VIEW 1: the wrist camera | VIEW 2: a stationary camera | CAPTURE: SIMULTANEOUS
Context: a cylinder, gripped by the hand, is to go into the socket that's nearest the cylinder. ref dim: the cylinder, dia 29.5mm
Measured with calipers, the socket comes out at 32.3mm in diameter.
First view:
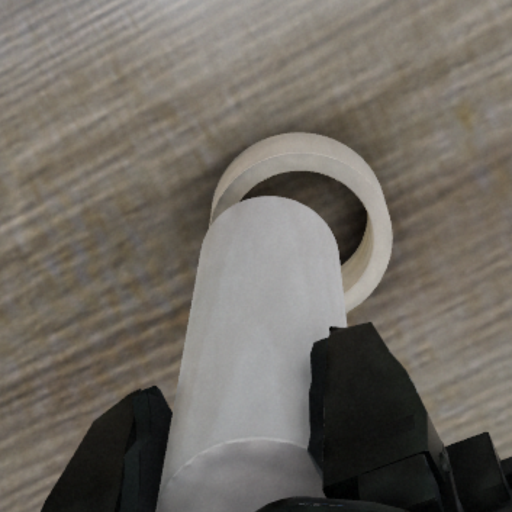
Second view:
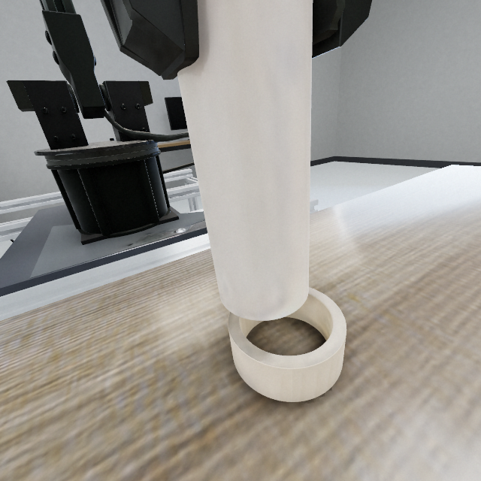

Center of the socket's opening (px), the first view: [300, 240]
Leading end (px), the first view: [269, 260]
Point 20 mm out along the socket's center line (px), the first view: [303, 276]
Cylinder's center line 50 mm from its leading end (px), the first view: [266, 379]
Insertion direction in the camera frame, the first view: [0.02, -0.24, 0.97]
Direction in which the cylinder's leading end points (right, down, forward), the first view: [0.04, -0.26, 0.96]
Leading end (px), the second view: [263, 289]
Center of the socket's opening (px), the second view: [284, 316]
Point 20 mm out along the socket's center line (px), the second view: [283, 268]
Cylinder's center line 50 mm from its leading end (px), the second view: [248, 126]
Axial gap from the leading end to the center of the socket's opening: 12.5 mm
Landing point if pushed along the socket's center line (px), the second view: [265, 317]
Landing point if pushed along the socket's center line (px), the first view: [269, 238]

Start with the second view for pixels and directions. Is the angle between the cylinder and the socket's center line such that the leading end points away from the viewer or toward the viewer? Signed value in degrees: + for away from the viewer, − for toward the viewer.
1
